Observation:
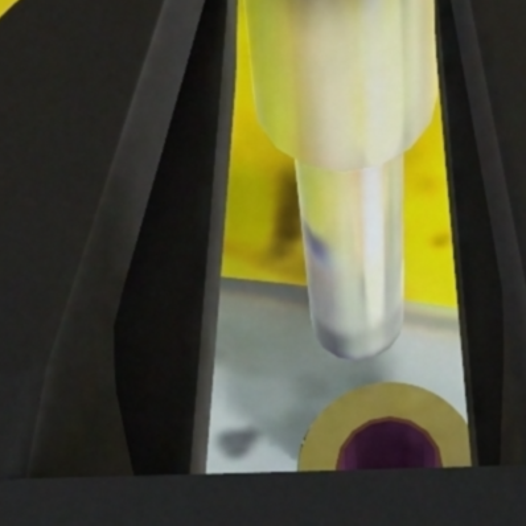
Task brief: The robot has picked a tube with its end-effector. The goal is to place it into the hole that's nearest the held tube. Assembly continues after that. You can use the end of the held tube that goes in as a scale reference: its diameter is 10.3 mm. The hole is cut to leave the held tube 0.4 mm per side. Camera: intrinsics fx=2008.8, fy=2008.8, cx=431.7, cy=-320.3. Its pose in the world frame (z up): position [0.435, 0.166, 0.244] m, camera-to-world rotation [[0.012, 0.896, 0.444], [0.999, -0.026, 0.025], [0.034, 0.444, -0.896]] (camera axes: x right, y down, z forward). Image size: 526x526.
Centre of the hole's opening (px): (389, 467)
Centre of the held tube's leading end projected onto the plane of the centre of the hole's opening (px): (360, 418)
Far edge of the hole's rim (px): (388, 420)
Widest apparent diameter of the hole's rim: 99 px
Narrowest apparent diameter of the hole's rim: 94 px
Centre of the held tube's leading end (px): (357, 320)
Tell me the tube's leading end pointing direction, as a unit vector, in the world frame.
[0.96, 0.00, -0.27]
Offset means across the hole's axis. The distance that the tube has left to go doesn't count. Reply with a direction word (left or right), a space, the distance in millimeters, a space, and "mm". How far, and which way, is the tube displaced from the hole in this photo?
left 3 mm
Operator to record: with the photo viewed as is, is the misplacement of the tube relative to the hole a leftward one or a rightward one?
Leftward
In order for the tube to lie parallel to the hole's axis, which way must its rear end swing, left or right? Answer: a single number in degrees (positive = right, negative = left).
1
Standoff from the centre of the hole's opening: 0.022 m
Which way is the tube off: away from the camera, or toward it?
away
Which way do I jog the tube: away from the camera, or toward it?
toward
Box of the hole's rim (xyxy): [341, 421, 437, 515]
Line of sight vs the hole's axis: 25 degrees
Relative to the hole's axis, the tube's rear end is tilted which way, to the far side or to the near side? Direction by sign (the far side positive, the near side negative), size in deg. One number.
1
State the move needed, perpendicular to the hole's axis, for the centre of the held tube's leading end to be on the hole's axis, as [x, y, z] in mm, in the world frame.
[1.8, 3.2, 5.7]
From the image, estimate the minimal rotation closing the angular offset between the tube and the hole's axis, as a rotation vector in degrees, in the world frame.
[0, 1, -1]
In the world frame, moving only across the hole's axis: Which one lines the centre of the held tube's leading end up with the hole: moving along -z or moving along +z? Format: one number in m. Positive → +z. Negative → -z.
0.006
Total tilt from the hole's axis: 1 degree
